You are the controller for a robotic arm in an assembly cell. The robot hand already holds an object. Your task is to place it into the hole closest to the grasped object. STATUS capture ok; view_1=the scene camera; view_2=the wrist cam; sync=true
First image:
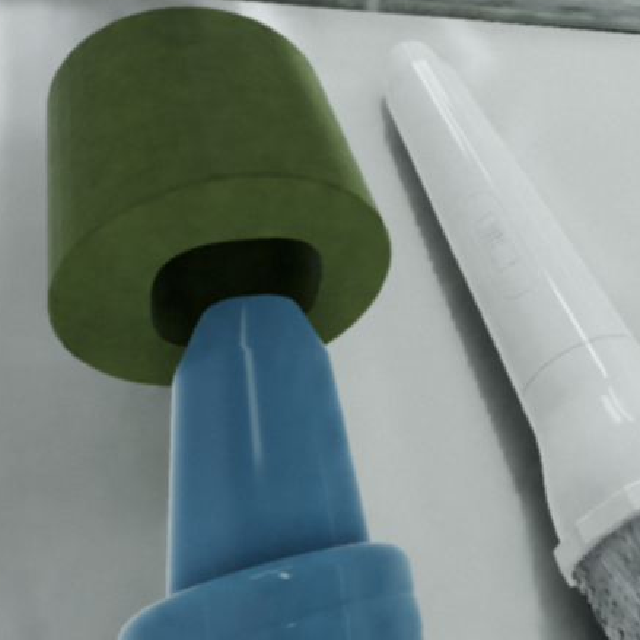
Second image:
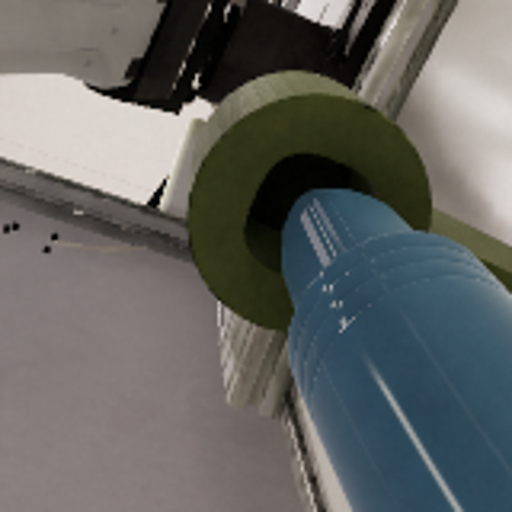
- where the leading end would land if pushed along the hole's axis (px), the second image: (325, 221)
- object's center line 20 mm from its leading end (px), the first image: (261, 456)
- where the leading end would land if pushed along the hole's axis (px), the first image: (244, 305)
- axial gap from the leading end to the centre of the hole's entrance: 3.3 mm
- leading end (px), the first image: (248, 322)
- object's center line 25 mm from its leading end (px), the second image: (369, 292)
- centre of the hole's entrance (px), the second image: (312, 219)
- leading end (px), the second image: (328, 226)
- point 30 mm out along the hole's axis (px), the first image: (286, 484)
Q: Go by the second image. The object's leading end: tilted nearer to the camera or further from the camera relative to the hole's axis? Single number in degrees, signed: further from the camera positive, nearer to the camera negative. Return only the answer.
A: -11
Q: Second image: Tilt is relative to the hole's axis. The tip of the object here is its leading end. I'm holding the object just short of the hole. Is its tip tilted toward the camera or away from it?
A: Toward the camera.
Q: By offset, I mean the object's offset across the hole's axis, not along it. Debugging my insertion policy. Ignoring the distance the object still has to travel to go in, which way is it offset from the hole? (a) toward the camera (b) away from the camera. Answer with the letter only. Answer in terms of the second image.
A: b
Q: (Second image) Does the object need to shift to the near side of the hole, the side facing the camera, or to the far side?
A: near
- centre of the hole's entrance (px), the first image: (240, 295)
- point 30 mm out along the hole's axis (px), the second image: (337, 274)
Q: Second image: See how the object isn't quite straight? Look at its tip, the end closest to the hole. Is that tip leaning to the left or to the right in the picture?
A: Left
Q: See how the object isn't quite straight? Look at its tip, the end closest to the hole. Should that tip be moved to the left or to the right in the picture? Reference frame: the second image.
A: Right
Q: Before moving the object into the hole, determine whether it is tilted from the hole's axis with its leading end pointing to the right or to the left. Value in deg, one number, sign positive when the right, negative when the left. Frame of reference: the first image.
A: 7
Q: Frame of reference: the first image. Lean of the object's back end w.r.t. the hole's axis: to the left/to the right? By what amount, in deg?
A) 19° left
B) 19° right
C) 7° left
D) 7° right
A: C
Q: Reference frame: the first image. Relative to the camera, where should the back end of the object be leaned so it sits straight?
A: Toward the camera
